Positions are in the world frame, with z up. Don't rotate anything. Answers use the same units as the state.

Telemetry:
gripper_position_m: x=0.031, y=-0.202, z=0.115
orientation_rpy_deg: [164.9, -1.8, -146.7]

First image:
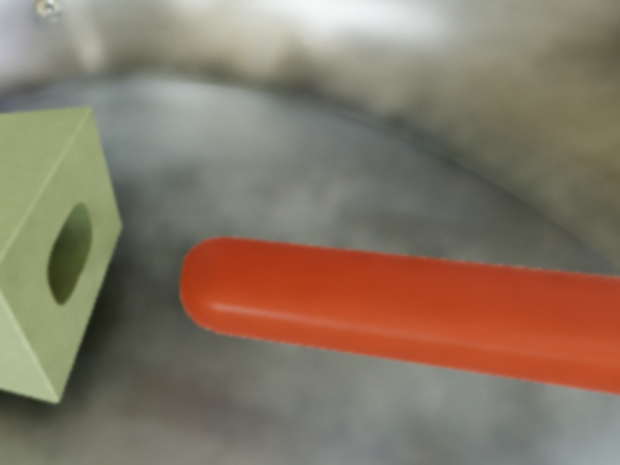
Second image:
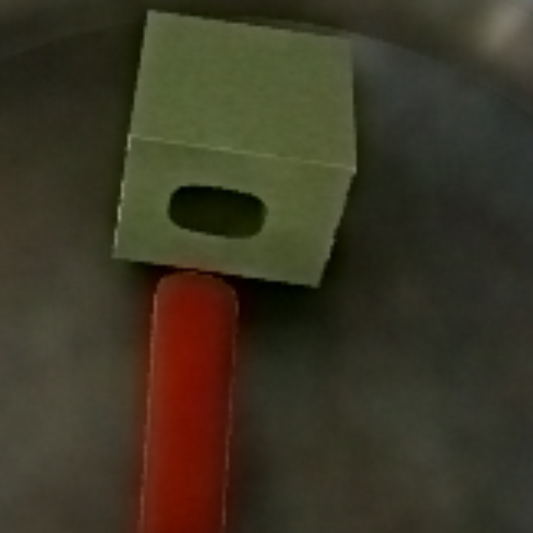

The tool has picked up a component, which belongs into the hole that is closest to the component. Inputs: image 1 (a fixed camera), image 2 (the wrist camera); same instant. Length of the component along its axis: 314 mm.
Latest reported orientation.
[164.9, -1.8, -146.7]
